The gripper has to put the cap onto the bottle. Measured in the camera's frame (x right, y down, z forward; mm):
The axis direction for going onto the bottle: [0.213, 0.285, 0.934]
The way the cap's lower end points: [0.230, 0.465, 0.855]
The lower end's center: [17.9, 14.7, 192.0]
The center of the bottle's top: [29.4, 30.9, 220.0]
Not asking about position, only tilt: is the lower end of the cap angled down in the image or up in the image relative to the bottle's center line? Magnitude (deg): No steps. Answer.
down, 11.2°
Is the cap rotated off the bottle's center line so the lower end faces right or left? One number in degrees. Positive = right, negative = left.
1.2
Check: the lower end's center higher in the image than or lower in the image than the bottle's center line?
higher
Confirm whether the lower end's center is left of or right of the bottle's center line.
left
